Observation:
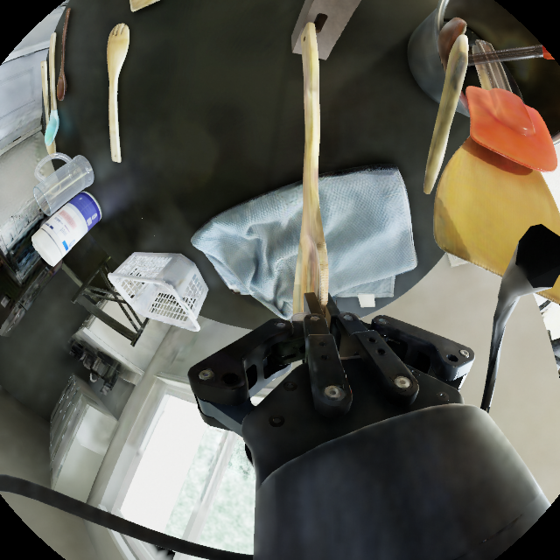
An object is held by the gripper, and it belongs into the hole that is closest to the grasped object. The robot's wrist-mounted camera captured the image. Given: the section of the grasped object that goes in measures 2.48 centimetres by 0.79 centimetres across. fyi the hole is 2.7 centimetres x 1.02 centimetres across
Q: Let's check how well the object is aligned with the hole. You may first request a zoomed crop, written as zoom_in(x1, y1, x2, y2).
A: zoom_in(260, 0, 360, 100)
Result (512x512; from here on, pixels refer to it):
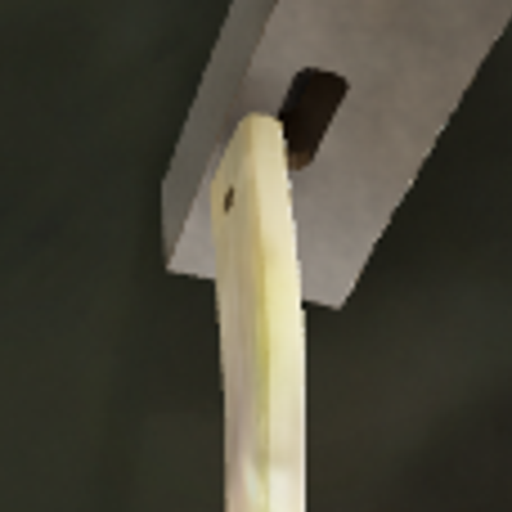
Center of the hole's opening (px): (303, 120)
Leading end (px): (245, 150)
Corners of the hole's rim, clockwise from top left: (300, 63), (353, 78), (305, 174), (255, 162)
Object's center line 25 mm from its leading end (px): (249, 228)
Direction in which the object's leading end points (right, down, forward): [0.02, -0.99, -0.16]
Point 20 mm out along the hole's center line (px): (312, 166)
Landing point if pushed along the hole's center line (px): (242, 129)
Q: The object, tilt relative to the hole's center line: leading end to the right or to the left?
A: Right
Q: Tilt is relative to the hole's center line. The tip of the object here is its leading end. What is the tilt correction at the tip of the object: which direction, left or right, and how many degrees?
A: Left, 3°
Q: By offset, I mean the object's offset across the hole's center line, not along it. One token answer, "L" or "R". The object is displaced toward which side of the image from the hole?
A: L
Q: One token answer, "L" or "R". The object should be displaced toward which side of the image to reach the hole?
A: R
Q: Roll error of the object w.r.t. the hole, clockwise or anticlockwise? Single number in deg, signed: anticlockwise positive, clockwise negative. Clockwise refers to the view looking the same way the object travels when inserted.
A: 0
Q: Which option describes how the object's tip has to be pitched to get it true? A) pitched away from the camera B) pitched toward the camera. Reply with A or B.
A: A
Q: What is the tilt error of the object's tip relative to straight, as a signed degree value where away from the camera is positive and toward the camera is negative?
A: -9°
